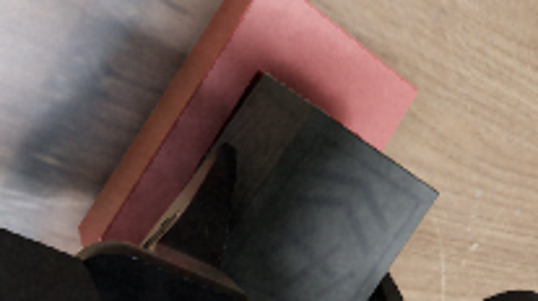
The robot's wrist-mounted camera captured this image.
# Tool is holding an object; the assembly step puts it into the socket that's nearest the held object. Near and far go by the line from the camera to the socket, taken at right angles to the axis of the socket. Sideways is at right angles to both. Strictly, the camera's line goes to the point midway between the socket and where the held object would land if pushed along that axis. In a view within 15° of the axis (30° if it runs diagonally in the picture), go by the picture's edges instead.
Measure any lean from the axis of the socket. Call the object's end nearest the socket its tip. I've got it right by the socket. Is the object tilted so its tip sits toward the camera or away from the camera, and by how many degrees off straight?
Tip away from the camera, 6.8°
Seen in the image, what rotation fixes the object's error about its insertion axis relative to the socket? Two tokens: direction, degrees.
anticlockwise 1.9
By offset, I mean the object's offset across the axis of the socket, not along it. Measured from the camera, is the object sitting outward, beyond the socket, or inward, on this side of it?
Inward
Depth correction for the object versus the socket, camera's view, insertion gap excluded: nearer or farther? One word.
farther
